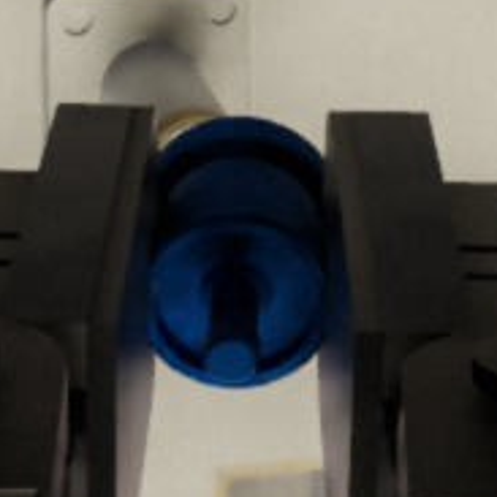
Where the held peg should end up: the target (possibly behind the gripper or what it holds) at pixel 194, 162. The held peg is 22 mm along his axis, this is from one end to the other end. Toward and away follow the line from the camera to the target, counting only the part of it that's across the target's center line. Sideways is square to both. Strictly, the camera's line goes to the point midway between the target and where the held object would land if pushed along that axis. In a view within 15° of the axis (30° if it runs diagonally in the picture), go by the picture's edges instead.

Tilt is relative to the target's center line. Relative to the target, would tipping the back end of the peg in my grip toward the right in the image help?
Yes
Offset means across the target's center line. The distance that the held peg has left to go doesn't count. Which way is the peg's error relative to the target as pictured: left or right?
Right
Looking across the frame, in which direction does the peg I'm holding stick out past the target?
To the right.
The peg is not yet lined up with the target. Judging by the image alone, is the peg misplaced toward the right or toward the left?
Toward the right
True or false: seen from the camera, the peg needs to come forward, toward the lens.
False
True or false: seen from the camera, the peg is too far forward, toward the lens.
True
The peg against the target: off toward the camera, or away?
toward the camera
